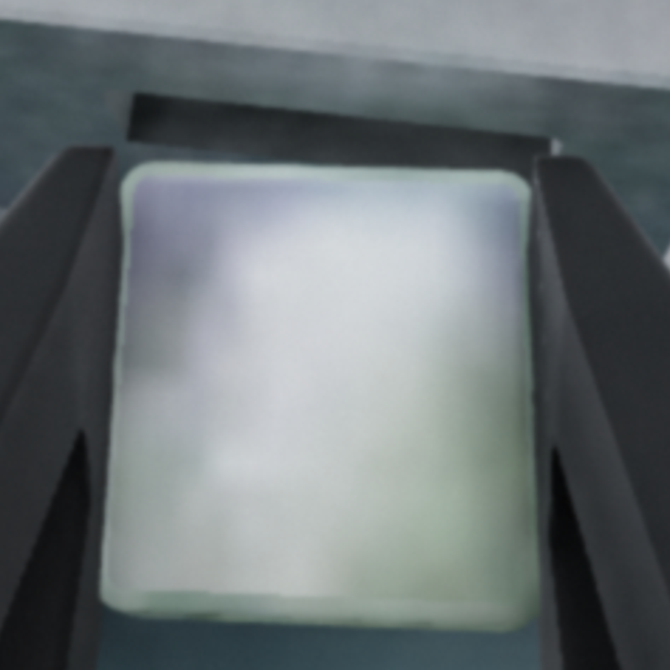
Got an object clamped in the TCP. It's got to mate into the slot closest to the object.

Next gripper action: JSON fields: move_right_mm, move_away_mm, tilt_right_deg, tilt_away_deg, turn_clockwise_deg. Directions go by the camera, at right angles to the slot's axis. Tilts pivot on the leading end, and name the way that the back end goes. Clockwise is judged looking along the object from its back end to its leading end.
{"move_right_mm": -0.1, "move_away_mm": 4.2, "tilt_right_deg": -5, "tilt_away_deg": 1, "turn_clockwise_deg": -1}
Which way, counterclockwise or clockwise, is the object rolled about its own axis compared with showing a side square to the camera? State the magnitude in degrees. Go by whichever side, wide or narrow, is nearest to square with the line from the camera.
1° counterclockwise
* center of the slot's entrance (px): (331, 140)
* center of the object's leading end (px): (328, 180)
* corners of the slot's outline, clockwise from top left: (98, 88), (563, 139), (549, 188), (126, 141)
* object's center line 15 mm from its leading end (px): (322, 450)
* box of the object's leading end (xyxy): [121, 156, 534, 203]
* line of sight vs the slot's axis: 76°
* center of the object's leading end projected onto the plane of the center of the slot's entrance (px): (334, 123)
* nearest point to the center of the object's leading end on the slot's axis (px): (325, 195)
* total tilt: 5°
